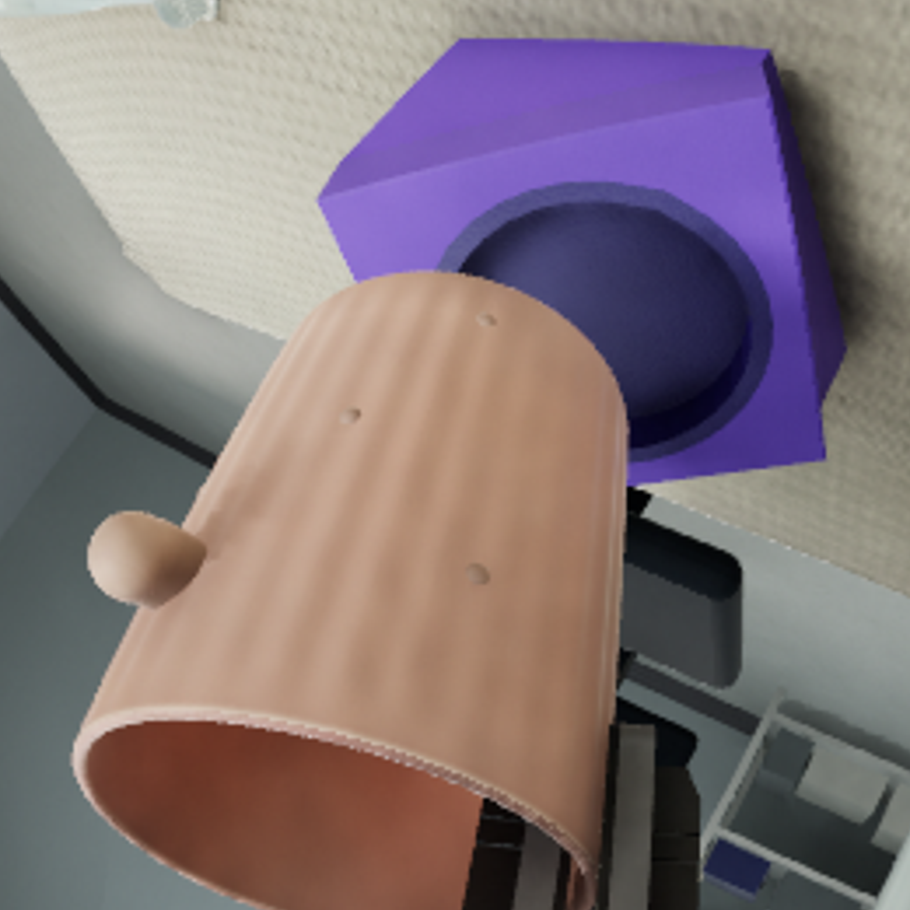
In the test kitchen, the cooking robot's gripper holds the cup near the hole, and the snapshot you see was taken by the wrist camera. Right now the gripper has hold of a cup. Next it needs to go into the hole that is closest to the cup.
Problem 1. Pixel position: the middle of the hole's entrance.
(596, 337)
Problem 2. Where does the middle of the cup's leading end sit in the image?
(449, 419)
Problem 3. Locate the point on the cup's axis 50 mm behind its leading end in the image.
(394, 608)
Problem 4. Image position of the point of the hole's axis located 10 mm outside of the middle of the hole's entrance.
(594, 360)
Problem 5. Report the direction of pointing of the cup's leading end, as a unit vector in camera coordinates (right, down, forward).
[0.13, -0.69, 0.71]
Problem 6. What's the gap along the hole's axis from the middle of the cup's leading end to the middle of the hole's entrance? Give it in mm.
52 mm
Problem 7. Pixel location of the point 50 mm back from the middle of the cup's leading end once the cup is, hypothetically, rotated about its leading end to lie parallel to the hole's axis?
(398, 610)
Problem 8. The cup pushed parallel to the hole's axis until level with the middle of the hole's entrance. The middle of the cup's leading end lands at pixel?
(487, 283)
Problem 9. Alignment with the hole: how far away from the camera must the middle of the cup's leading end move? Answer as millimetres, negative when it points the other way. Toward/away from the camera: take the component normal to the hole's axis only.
10
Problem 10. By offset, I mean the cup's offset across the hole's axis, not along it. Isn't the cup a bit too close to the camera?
Yes
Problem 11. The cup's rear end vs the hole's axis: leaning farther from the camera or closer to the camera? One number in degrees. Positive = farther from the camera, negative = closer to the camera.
-1
